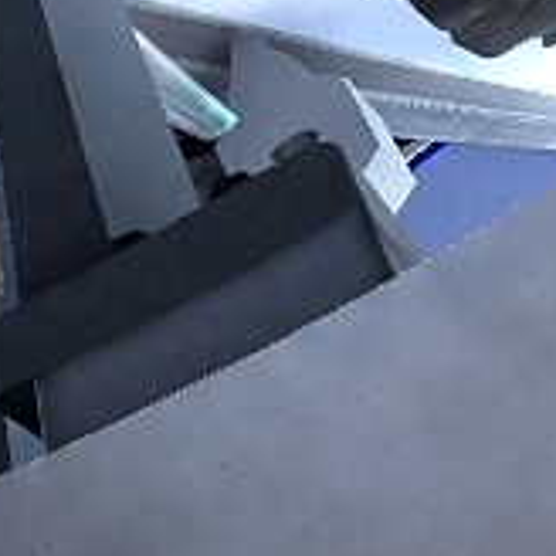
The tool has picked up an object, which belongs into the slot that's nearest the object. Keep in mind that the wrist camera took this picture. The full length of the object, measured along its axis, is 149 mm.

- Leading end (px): [220, 129]
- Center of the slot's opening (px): [295, 146]
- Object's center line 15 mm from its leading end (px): [188, 108]
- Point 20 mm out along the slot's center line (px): [267, 125]
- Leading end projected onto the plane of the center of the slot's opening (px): [258, 154]

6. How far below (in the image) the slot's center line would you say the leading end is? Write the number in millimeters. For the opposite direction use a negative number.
1

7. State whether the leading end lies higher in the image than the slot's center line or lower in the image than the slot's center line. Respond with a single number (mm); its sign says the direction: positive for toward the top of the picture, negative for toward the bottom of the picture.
-1
